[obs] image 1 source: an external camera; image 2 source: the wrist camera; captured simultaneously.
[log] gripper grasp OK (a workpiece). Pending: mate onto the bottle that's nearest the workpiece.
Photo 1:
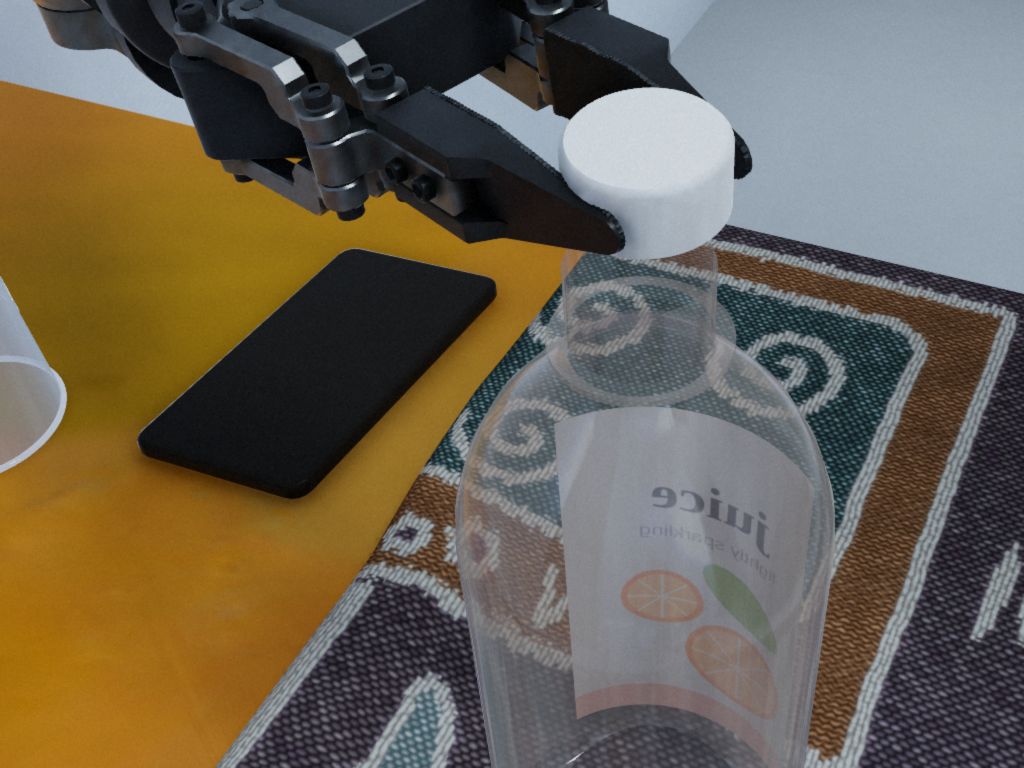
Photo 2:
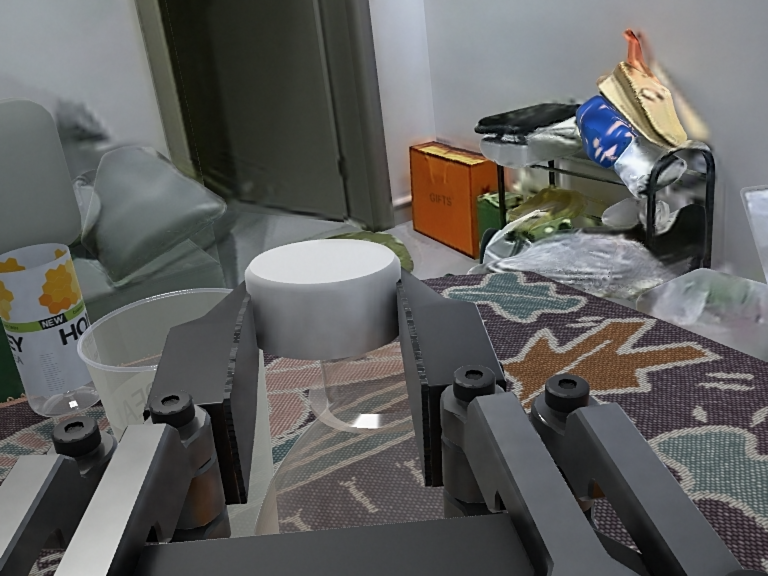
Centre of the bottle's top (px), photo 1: (638, 331)
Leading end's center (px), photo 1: (647, 201)
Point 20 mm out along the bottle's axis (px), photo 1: (637, 249)
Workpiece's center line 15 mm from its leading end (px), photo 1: (645, 138)
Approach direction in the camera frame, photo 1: [0.08, 0.73, 0.68]
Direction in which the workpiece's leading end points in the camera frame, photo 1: [0.10, 0.67, 0.74]
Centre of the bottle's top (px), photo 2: (386, 381)
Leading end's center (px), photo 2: (327, 328)
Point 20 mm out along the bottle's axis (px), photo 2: (376, 303)
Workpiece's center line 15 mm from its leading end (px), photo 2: (322, 261)
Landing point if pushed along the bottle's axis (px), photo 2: (340, 409)
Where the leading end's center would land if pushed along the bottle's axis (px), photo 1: (648, 284)
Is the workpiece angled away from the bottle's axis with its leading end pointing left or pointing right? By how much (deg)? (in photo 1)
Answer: Right, 1°
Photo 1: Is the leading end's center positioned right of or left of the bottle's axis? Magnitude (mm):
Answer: Right, 2 mm
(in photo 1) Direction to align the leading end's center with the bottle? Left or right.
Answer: Left
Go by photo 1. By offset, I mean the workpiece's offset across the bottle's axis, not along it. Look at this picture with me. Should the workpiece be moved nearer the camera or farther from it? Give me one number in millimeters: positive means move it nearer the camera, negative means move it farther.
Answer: +15 mm
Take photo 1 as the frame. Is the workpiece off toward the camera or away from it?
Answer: away
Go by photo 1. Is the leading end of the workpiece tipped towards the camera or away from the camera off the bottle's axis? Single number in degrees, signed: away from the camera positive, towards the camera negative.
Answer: 5
